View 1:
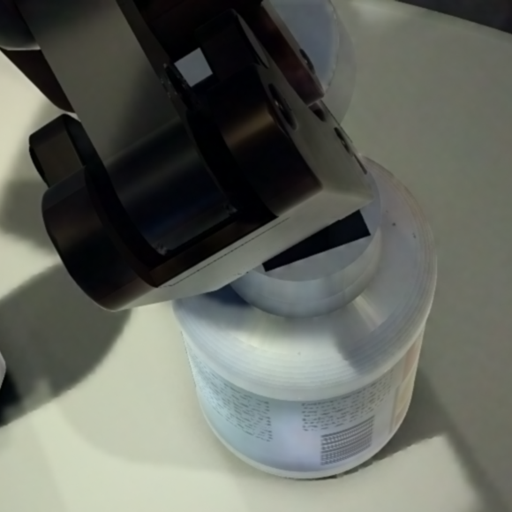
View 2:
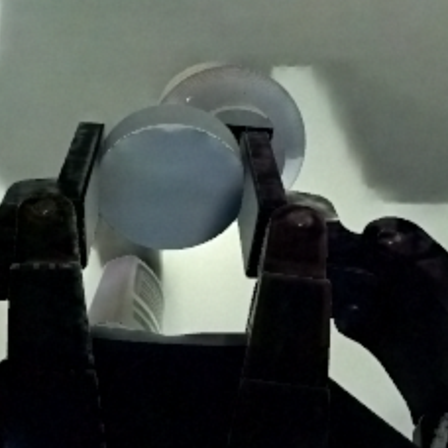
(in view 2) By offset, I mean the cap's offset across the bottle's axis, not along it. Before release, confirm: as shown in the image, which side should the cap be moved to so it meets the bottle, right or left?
Right

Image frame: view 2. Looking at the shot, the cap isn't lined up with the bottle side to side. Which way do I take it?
Right

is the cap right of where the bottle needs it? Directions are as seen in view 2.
no

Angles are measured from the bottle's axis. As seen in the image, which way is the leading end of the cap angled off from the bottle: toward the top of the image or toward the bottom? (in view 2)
top

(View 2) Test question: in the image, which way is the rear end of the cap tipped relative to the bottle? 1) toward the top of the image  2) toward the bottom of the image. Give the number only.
2

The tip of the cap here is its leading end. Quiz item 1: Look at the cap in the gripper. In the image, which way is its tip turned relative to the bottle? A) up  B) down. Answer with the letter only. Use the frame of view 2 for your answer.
A

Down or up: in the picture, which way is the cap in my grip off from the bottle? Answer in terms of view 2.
up

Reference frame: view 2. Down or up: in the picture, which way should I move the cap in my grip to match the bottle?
down

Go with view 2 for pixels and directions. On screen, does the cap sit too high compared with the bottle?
Yes
